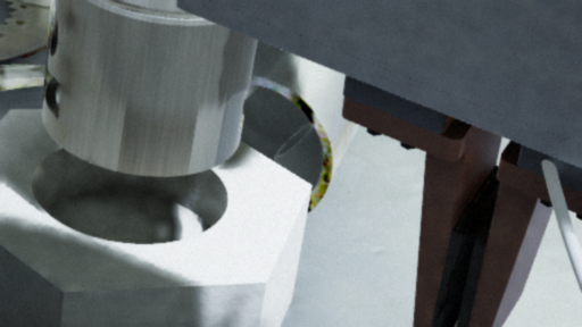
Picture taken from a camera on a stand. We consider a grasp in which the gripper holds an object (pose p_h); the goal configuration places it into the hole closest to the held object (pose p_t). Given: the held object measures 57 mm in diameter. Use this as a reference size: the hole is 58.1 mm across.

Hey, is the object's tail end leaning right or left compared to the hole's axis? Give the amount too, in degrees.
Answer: right, 1°

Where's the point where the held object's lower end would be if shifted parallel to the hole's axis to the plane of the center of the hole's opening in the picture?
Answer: [133, 195]

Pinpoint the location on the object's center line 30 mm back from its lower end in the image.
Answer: [155, 31]

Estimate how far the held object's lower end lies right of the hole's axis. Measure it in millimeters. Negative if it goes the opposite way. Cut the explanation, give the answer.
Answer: 1.1

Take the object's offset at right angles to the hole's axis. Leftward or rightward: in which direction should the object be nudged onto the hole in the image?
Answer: Leftward

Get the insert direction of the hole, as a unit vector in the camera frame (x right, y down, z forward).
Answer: [-0.14, 0.85, 0.50]

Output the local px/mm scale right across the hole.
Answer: 3.4

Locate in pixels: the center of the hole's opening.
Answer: [130, 189]

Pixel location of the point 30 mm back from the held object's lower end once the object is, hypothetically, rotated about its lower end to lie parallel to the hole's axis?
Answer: [152, 31]

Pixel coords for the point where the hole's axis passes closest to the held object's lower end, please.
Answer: [138, 118]

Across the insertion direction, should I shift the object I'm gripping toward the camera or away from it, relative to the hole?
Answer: I should shift it away from the camera.

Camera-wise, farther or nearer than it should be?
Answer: Nearer

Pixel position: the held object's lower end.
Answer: [142, 124]

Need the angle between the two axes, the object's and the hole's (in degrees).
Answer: 1°
